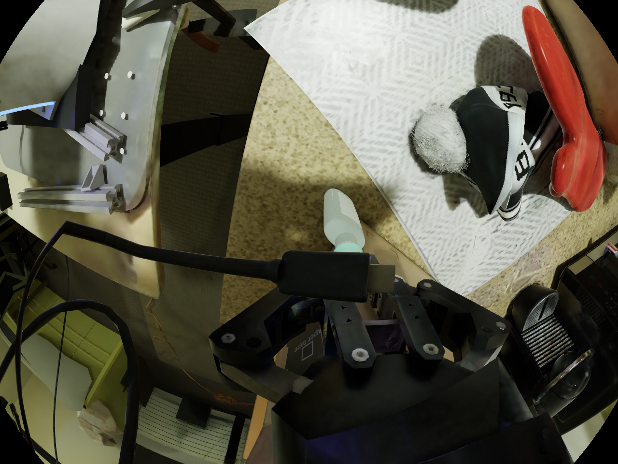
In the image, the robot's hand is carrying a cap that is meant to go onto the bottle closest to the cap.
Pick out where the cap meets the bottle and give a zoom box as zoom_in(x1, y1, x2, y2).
zoom_in(290, 200, 390, 300)
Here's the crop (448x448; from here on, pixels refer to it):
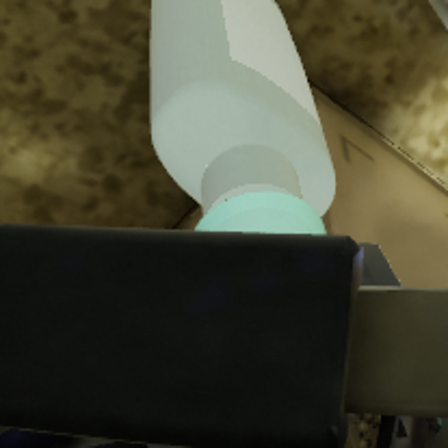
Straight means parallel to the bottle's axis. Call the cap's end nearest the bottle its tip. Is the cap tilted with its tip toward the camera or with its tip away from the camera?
It's tilted 9° with its tip toward the camera.
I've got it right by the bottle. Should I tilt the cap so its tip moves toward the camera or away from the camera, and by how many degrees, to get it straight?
Tip away from the camera, 9°
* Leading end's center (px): (258, 242)
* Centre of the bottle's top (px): (256, 227)
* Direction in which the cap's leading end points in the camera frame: [0.01, -0.61, 0.80]
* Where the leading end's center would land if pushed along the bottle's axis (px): (256, 228)
